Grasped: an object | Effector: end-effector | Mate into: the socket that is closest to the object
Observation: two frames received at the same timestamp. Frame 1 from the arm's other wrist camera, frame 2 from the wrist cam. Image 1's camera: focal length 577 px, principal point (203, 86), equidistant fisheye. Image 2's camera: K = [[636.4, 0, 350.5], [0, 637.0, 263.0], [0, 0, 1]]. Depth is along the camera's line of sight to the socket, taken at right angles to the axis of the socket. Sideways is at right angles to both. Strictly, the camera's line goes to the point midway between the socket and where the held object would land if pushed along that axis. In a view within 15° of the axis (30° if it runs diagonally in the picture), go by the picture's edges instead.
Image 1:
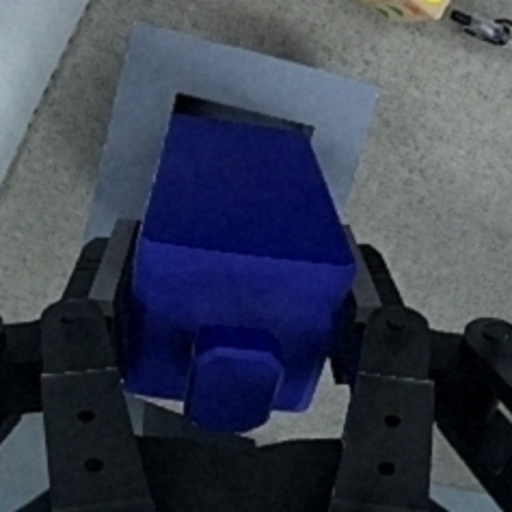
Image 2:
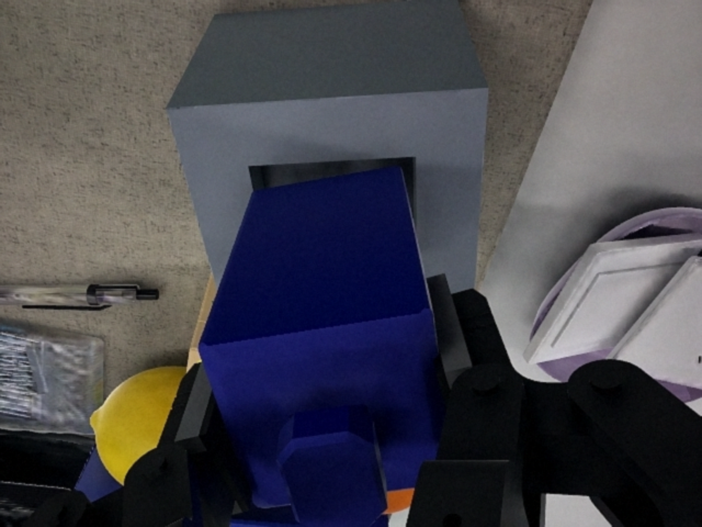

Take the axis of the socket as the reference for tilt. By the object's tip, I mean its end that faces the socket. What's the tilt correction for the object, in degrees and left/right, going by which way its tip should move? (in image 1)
8.0° left

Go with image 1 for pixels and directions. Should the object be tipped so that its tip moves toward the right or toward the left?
Its tip should move toward the left.

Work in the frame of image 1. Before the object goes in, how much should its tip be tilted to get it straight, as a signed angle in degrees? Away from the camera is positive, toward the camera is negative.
+8.3°

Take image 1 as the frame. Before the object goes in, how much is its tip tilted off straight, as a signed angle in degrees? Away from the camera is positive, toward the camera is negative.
-8.3°

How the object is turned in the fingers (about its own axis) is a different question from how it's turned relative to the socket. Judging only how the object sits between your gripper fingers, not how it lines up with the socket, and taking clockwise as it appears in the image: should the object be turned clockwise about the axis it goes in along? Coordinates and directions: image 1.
No

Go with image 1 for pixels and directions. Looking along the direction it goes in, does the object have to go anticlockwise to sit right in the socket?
No
